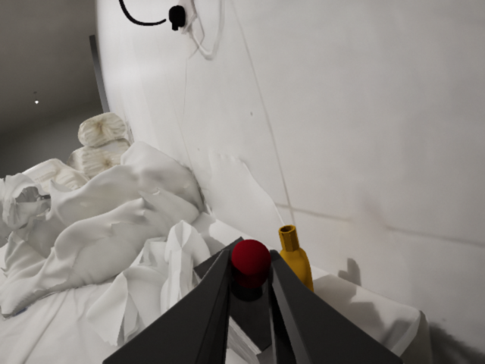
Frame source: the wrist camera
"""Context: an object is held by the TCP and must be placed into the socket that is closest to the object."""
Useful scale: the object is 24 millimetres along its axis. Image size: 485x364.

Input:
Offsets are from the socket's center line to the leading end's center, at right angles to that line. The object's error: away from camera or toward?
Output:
Away from the camera.
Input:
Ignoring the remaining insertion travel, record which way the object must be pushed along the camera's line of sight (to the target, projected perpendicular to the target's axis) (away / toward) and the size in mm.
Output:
Toward, 1.3 mm
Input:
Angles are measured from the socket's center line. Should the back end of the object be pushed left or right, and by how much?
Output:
Left, 3.9°
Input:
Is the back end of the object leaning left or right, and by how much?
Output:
Right, 3.9°
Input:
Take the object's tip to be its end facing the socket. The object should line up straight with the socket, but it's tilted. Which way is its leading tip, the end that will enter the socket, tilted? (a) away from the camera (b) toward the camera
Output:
a
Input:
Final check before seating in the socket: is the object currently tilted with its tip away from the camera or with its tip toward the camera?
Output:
It is tilted with its tip 8.1° away from the camera.
